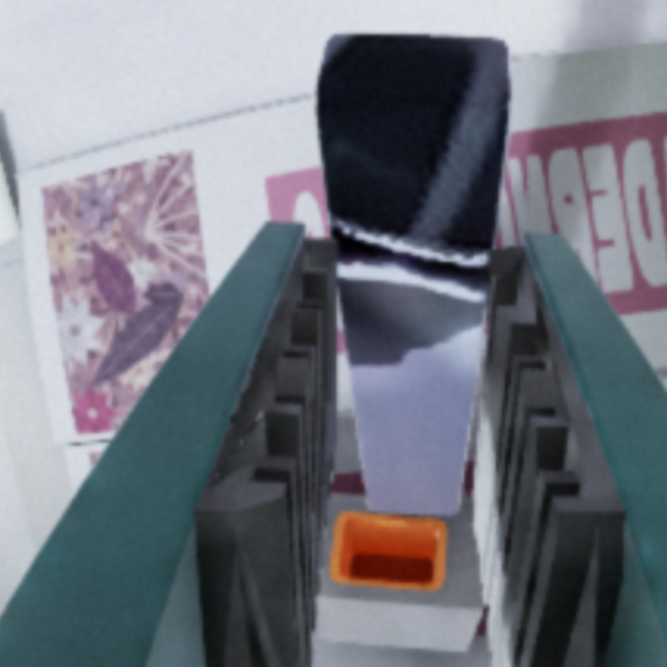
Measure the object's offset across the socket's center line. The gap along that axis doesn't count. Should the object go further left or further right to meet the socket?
left
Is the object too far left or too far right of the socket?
right
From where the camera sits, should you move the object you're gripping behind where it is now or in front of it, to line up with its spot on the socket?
In front
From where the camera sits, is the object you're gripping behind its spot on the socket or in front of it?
Behind
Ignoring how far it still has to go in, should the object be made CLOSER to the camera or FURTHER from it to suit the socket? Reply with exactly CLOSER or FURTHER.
CLOSER
